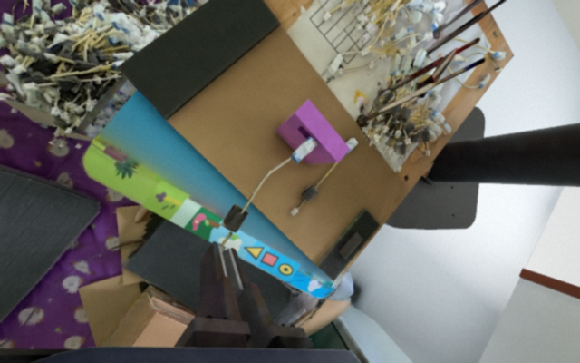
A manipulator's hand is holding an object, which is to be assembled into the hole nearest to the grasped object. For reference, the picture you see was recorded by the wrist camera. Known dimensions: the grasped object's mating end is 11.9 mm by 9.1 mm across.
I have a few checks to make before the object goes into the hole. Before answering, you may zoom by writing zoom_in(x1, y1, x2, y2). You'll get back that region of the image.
zoom_in(270, 90, 370, 190)
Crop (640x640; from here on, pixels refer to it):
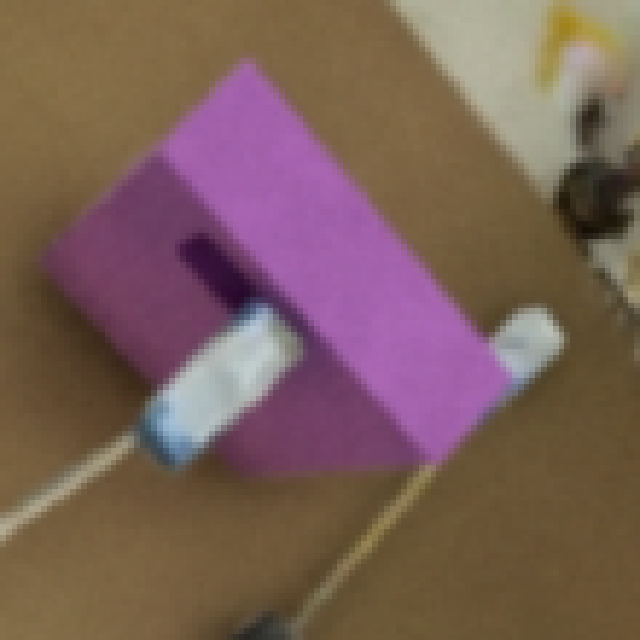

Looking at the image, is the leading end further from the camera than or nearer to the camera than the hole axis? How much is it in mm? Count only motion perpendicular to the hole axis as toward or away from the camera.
Hard to tell from this view: somewhere between 11.0 mm nearer and 1.0 mm nearer. A closer look or another angle would help.

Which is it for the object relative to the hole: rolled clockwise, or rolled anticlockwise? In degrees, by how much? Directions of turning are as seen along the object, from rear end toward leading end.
Can't tell exactly from this view: probably between 2° clockwise and 35° anticlockwise. A closer look or another angle would help.

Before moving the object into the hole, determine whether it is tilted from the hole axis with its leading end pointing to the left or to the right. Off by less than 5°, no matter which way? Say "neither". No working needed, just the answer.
neither

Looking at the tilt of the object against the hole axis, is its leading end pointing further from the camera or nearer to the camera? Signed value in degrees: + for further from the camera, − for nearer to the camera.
1

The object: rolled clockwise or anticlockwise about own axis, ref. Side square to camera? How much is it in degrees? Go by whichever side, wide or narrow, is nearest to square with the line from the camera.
Can't tell exactly from this view: somewhere between 33° clockwise and 4° anticlockwise. I'd look again from closer, or from another side.
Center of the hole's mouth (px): (224, 280)
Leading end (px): (273, 327)
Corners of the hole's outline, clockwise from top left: (172, 249), (204, 229), (278, 312), (242, 326)
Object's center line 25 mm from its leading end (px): (172, 438)
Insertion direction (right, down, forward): [0.66, -0.73, 0.15]
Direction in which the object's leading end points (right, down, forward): [0.66, -0.74, 0.16]
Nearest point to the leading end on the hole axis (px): (216, 288)
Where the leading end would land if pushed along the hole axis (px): (281, 318)
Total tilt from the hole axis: 1°
